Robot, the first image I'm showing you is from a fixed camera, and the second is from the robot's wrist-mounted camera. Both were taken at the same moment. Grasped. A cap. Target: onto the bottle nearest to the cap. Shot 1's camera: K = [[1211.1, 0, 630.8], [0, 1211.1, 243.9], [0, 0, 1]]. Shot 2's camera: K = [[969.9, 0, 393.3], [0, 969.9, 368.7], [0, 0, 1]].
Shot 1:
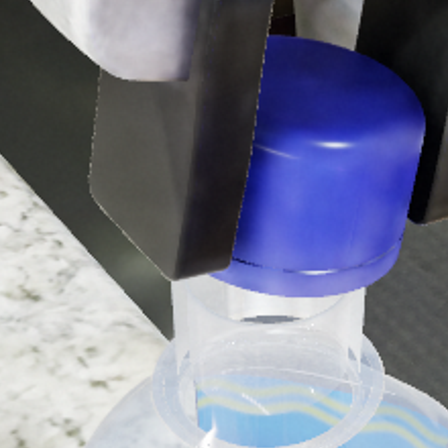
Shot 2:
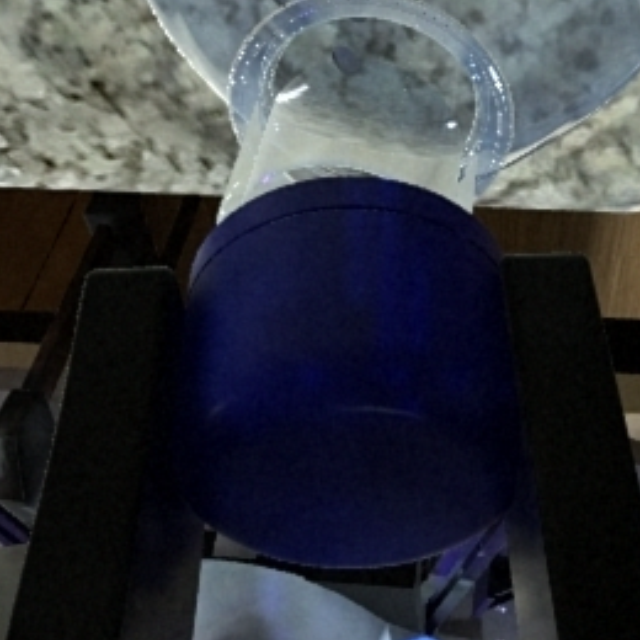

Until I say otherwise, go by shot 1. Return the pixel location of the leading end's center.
[284, 229]
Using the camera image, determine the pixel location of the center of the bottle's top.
[270, 268]
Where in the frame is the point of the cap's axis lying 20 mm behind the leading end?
[307, 97]
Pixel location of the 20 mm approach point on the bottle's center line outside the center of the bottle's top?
[270, 147]
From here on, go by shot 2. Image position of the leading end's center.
[351, 298]
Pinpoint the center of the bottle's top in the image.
[341, 251]
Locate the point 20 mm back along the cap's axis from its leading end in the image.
[353, 474]
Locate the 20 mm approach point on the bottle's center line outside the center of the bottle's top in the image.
[305, 411]
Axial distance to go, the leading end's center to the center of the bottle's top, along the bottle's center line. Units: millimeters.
6.2 mm
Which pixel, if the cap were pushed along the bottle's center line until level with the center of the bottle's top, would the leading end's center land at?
[360, 253]
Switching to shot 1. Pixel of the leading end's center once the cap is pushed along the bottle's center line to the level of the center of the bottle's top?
[284, 264]
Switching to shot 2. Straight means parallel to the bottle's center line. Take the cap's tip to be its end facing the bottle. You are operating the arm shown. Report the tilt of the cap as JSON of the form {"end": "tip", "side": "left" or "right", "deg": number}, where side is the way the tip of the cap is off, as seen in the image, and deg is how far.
{"end": "tip", "side": "left", "deg": 9}
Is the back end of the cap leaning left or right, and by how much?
Right, 9°
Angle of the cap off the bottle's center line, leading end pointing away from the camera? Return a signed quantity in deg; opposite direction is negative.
2
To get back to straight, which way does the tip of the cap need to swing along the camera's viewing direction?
Toward the camera
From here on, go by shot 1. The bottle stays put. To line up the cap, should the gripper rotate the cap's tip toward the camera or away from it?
Rotate the tip 5° away from the camera.
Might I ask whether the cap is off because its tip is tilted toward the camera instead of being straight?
Yes
